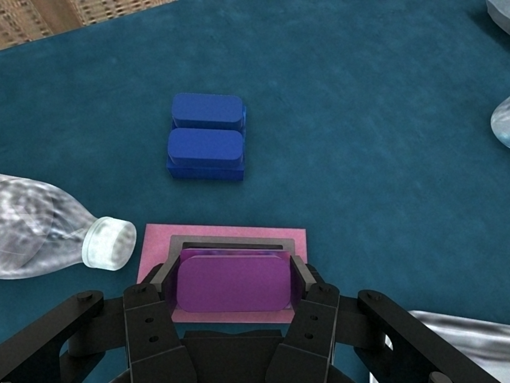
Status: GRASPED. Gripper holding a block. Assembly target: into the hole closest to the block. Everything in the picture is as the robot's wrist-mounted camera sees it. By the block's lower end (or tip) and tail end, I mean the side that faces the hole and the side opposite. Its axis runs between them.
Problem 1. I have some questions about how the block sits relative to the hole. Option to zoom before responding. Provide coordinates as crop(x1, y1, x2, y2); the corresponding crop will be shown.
crop(130, 173, 340, 383)
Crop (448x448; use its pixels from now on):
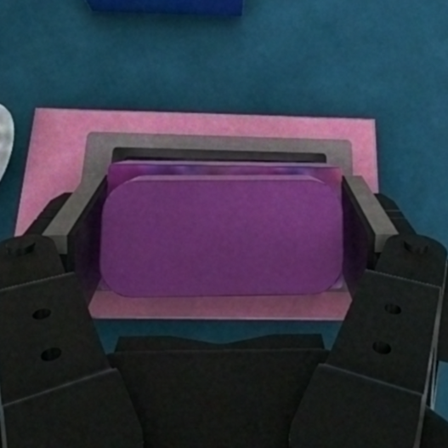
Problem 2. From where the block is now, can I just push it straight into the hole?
No. Swing the block's tail end 9° up in the image, pivoting on its lower end. Shift the block 0.25 cm left. Then slide it straight in.
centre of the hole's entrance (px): (218,210)
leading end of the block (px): (226,214)
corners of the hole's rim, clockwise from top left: (112,146), (326,152), (328,276), (98,273)
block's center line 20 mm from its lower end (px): (226,226)
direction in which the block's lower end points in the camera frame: [-0.07, 0.18, 0.98]
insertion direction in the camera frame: [-0.08, 0.34, 0.94]
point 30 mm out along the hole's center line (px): (217,205)
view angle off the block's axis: 8°
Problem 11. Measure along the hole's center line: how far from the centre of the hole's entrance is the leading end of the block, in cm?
Can't tell exactly when looking along the axis: roughly 0.00 to 0.80 cm. A look from the side would help.
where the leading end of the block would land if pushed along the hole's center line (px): (226,215)
